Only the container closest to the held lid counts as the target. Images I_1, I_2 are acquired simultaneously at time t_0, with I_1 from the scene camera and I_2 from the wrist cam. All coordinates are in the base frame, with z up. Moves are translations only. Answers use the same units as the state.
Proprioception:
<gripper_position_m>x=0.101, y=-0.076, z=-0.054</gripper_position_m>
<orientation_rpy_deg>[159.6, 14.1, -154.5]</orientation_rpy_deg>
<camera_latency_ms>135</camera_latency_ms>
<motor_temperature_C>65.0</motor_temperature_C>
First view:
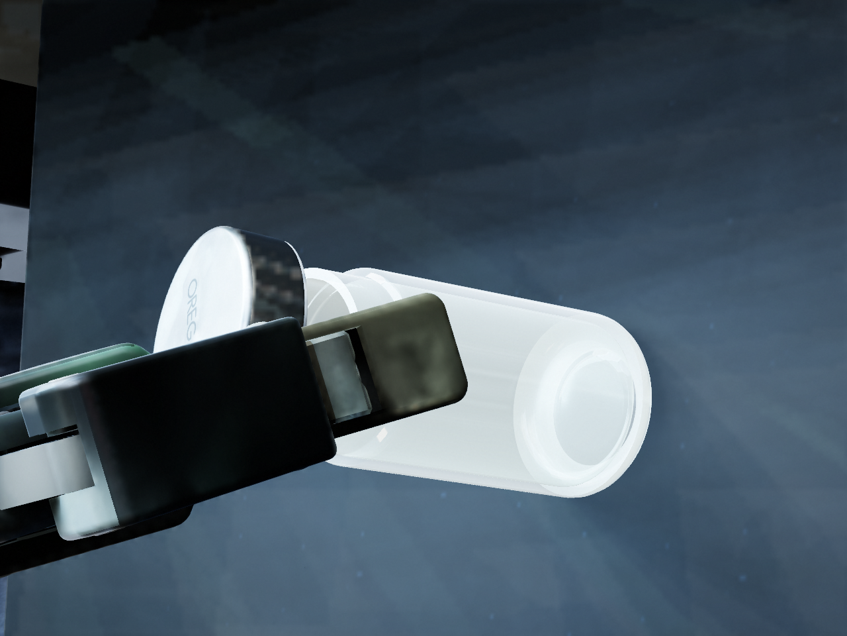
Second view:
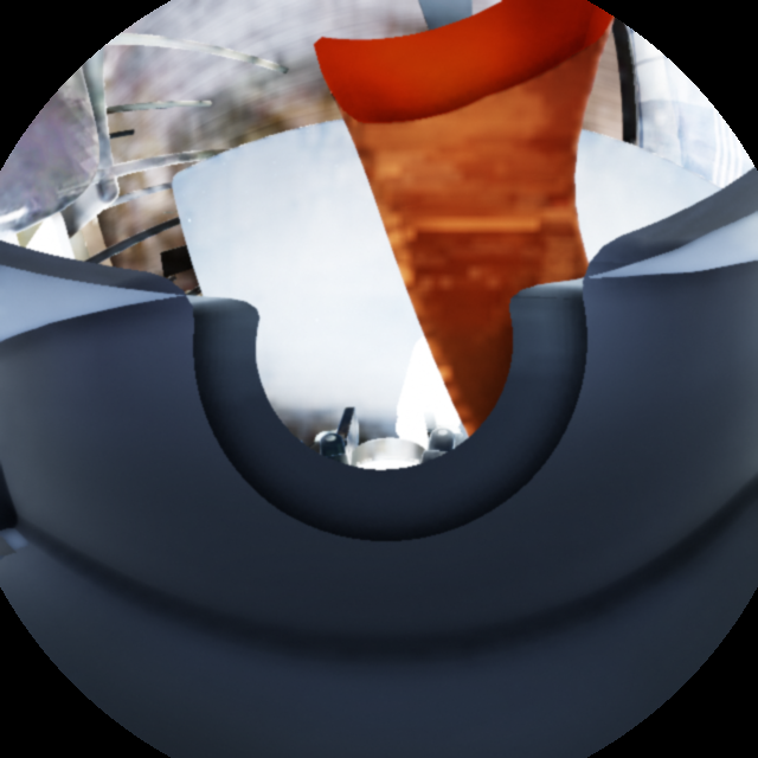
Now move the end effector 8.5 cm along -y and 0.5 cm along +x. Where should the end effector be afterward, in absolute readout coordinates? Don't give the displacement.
x=0.106, y=-0.161, z=-0.054

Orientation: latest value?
[159.6, 14.1, -154.5]

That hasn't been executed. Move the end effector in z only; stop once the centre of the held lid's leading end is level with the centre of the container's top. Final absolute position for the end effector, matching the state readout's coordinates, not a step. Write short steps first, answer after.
Now at x=0.101, y=-0.076, z=-0.054
Move by x=0.000, y=0.000, z=-0.026
x: 0.101 + 0.000 = 0.101
y: -0.076 + 0.000 = -0.076
z: -0.054 - 0.026 = -0.080
So: x=0.101, y=-0.076, z=-0.080
